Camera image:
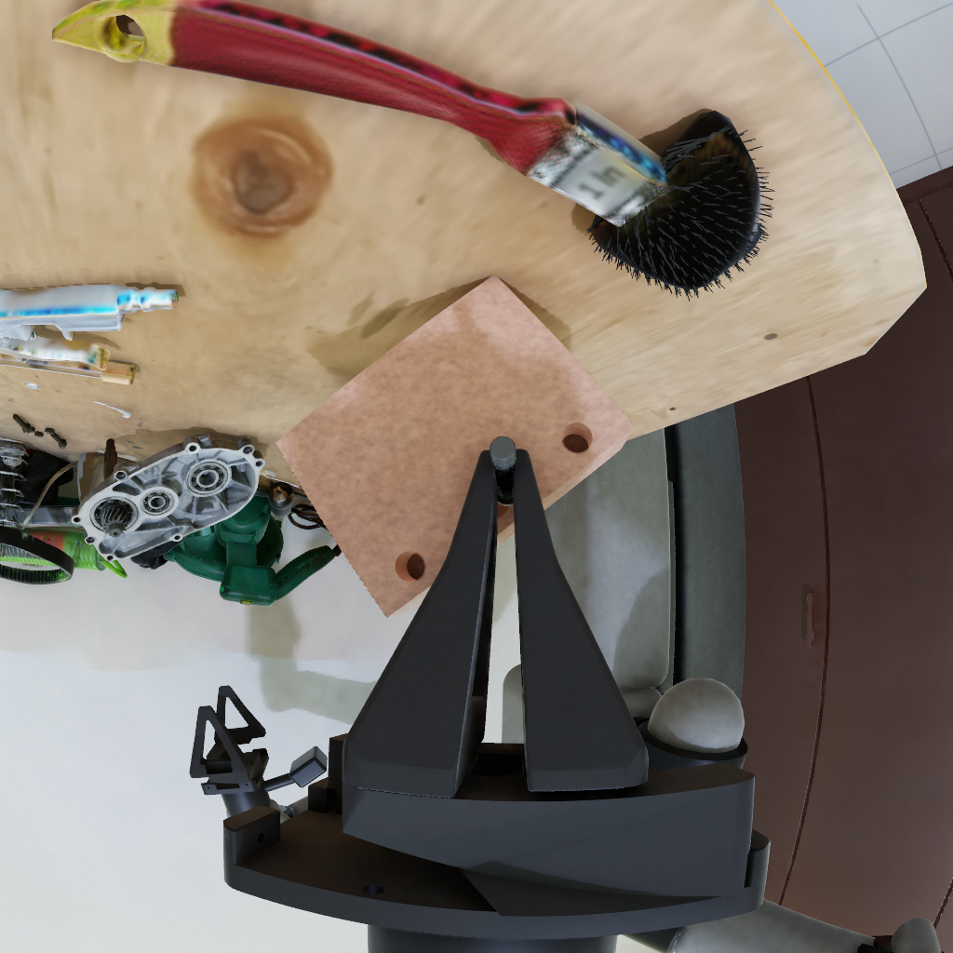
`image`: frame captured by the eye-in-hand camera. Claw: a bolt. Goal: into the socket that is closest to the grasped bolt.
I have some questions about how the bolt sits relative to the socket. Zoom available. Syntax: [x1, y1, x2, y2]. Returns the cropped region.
[460, 440, 570, 550]
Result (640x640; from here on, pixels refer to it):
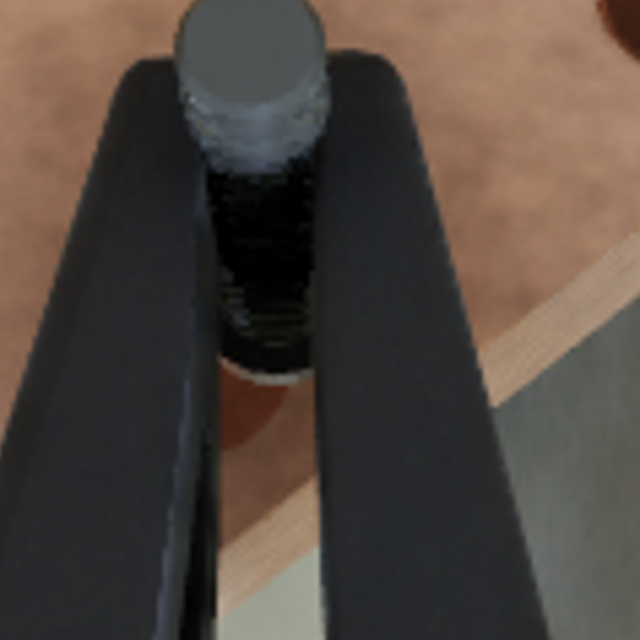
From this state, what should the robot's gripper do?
Swing the bolt's tail end 3° to the left and 6° toward the bottom of the picture, pivoting on its leading end. Move the bolt 5 mm to the left and 1 mm toward the bottom of the picture. Then guide it straight in.
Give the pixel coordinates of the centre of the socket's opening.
[198, 362]
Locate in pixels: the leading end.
[278, 311]
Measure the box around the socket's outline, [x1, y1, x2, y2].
[106, 270, 291, 455]
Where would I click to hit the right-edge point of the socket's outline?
[291, 360]
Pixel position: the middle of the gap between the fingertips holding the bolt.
[263, 107]
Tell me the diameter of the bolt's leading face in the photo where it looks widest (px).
164 px
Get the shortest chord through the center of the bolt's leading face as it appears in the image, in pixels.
157 px
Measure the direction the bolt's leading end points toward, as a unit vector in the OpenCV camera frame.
[0.09, 0.28, 0.96]
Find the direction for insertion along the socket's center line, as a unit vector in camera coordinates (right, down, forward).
[0.13, 0.18, 0.97]
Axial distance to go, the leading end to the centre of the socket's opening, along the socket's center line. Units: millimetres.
Unclear from nearly end-on: probably 0 to 17 mm. A look from the side would settle it.
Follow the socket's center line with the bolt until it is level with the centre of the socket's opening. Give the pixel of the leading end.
[293, 343]
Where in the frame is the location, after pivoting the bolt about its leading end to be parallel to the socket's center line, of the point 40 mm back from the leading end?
[203, 157]
